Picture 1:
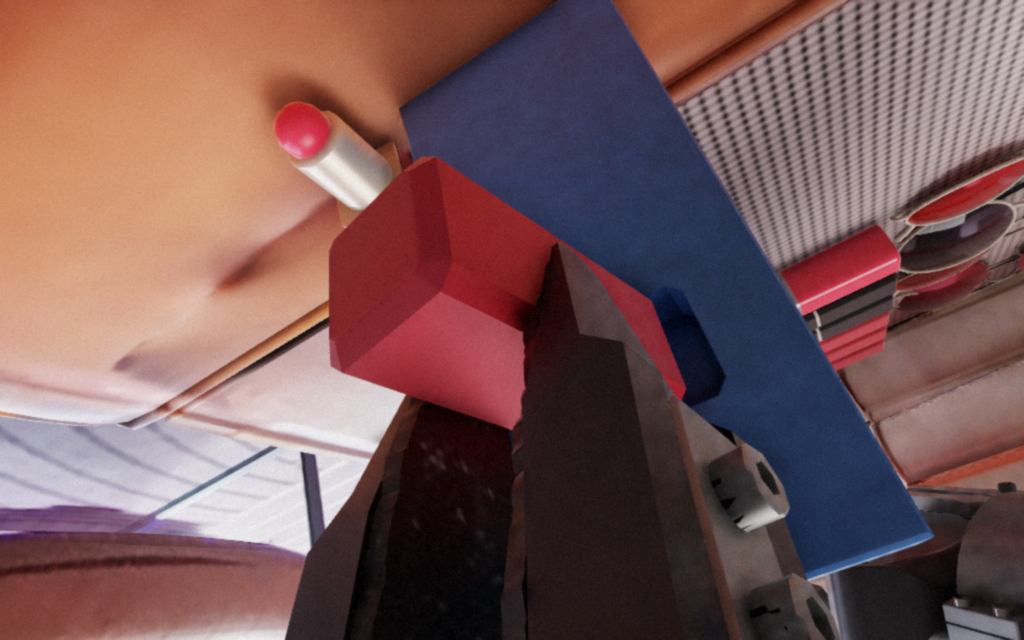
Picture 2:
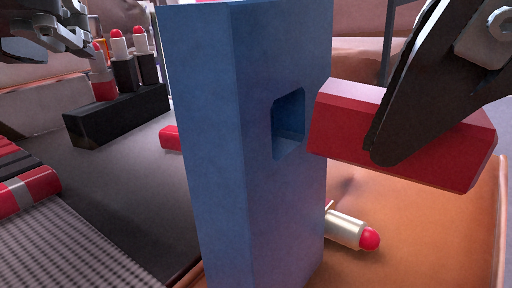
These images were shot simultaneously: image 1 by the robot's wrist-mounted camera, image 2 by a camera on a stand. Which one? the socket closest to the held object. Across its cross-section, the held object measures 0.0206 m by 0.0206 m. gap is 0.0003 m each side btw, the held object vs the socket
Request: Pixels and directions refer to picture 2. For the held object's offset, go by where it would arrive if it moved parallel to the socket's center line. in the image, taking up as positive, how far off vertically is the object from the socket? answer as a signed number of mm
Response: +4.9 mm
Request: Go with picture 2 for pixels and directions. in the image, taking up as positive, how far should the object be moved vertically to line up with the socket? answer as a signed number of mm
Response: -4.9 mm
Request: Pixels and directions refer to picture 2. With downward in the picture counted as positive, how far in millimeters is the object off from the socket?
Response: -4.9 mm
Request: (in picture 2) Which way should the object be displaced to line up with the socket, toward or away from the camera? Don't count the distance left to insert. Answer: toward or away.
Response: toward
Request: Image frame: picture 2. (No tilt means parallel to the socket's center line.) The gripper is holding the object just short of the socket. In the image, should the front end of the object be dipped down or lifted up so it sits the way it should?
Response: down
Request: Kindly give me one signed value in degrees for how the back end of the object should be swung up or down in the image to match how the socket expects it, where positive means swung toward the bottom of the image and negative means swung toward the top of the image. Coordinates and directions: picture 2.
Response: -3°
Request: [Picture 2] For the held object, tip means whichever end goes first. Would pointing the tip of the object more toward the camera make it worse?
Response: Yes
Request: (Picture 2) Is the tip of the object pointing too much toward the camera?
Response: Yes
